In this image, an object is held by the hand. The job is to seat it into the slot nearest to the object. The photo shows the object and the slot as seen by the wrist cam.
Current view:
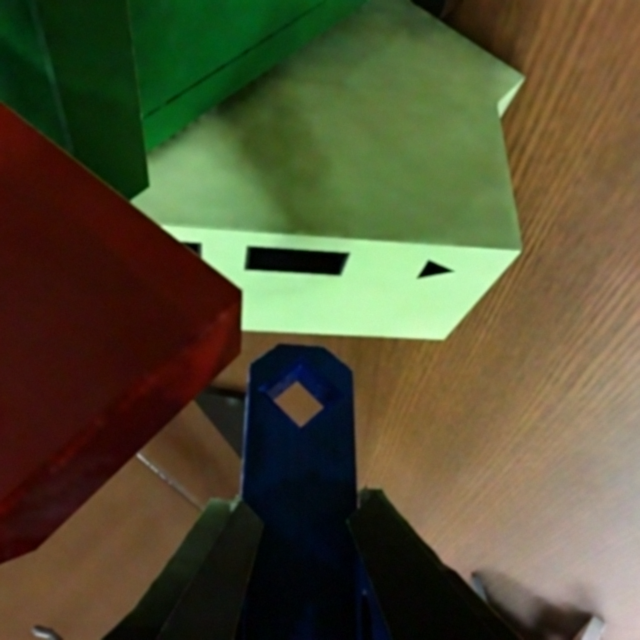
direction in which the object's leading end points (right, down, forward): [0.00, -0.84, 0.54]
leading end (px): (299, 355)
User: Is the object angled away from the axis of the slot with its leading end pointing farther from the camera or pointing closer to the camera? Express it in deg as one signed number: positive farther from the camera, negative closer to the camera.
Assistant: 9
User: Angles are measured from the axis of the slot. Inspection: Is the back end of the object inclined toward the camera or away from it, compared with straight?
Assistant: The back end is inclined 9° toward the camera.
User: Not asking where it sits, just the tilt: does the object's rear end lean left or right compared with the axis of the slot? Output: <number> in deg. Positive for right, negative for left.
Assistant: -1
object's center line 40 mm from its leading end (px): (296, 590)
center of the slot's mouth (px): (296, 261)
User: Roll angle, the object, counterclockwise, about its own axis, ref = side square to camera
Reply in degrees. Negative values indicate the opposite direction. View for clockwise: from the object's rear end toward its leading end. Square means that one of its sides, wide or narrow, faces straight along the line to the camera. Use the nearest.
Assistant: -6
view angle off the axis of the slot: 61°
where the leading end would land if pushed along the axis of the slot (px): (298, 253)
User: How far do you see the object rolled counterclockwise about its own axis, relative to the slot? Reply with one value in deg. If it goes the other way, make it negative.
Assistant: 1
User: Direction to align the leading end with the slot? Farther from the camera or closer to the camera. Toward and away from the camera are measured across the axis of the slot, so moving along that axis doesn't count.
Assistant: farther
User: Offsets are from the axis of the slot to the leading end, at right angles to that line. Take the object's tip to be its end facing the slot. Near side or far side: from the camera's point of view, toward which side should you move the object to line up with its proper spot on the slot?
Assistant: Far side
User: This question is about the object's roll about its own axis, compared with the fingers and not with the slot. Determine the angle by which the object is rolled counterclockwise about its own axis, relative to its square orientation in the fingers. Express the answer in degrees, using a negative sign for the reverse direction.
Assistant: -7
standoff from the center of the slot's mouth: 2.15 cm
